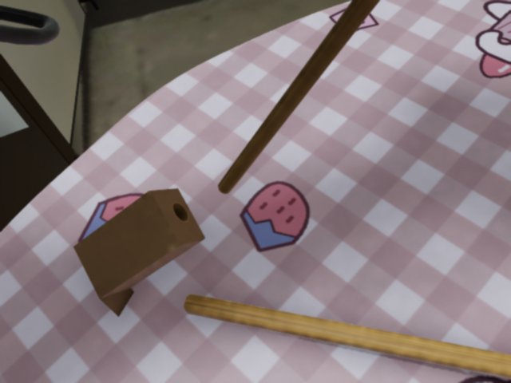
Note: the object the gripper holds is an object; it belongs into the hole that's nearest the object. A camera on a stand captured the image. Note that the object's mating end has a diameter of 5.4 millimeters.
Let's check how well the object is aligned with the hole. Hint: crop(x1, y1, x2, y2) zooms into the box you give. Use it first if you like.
crop(130, 120, 280, 270)
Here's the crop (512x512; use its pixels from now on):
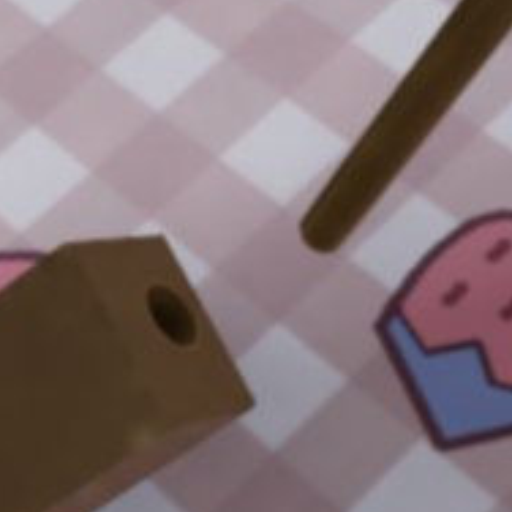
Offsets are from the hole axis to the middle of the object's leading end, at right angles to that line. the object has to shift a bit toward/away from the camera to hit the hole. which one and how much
toward, 6.9 mm
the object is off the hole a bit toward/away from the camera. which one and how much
away, 6.9 mm
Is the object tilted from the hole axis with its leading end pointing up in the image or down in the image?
down
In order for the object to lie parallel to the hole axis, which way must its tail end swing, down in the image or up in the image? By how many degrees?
16° down
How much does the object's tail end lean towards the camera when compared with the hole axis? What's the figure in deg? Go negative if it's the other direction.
+9
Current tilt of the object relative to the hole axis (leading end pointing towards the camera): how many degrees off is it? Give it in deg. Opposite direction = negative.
-9
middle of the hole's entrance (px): [172, 315]
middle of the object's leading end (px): [315, 240]
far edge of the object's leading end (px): [325, 232]
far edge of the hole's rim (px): [186, 305]
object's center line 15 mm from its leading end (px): [392, 138]
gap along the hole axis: 15.1 mm
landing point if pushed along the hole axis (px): [209, 314]
